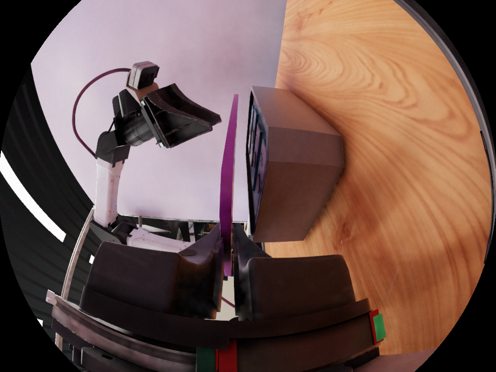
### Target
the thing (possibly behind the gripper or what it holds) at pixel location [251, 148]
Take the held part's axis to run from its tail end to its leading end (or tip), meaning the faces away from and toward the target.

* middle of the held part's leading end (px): (234,170)
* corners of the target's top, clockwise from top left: (250,83), (272,137), (251,250), (245,152)
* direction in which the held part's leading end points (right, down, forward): [1.00, 0.04, 0.08]
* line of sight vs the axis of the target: 85 degrees
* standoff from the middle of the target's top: 20.1 mm
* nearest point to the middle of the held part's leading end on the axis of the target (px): (234,148)
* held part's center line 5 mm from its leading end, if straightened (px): (229,170)
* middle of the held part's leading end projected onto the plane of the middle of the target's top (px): (252,170)

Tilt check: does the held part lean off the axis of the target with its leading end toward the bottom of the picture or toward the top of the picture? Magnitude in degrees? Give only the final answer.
down, 1 degree

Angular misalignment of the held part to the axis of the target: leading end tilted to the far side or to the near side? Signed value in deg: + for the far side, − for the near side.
0
